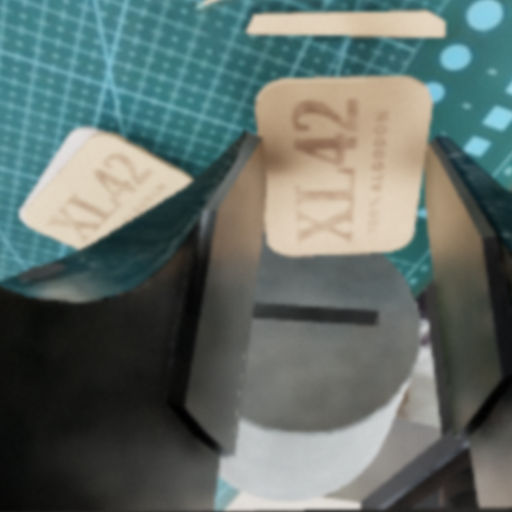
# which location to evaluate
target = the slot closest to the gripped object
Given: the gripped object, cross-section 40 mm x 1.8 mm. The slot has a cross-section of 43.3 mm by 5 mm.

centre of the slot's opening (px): (304, 313)
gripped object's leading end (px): (340, 251)
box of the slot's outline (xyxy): [226, 300, 379, 326]
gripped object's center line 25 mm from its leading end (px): (342, 188)
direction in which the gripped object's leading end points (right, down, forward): [-0.04, 0.76, 0.65]
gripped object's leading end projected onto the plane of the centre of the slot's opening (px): (332, 286)

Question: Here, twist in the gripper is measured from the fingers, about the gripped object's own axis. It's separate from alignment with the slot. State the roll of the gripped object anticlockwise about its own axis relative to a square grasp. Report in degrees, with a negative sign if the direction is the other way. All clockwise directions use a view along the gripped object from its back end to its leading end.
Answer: 4

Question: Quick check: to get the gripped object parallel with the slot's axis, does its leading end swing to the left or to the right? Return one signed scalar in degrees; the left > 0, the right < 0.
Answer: 7

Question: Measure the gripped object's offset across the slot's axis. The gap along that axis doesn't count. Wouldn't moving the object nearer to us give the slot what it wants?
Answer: Yes

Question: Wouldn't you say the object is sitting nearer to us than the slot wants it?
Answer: No

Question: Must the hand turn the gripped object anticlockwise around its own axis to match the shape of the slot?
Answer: no

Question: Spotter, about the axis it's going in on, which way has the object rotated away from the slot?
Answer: Counterclockwise
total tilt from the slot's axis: 7 deg
